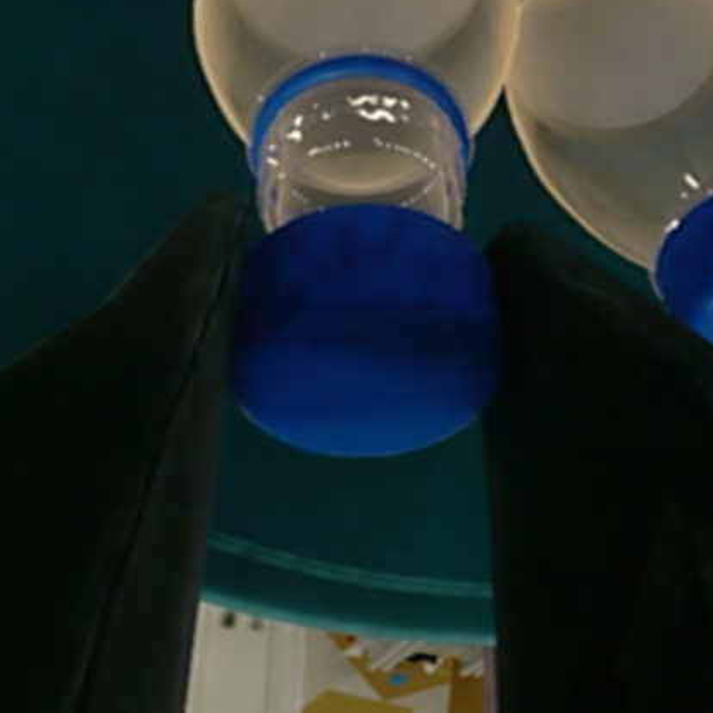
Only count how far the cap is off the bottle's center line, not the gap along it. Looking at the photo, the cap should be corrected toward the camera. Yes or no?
Yes
